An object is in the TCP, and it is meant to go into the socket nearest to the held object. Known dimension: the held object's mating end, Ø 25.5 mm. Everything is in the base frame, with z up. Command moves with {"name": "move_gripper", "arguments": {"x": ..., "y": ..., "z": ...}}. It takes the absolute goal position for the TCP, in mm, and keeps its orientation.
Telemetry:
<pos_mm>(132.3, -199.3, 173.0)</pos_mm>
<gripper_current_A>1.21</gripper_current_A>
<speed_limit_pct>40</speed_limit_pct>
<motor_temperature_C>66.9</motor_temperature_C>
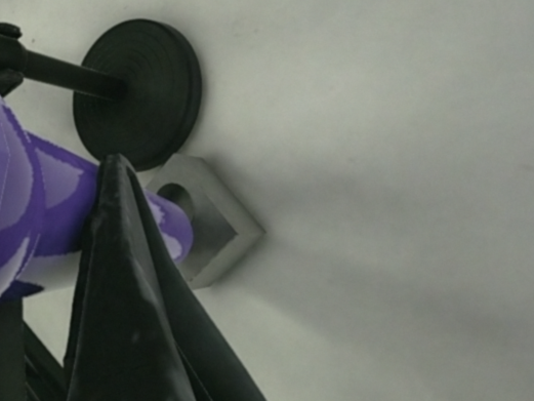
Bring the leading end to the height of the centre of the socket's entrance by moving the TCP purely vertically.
{"name": "move_gripper", "arguments": {"x": 132.3, "y": -199.3, "z": 160.8}}
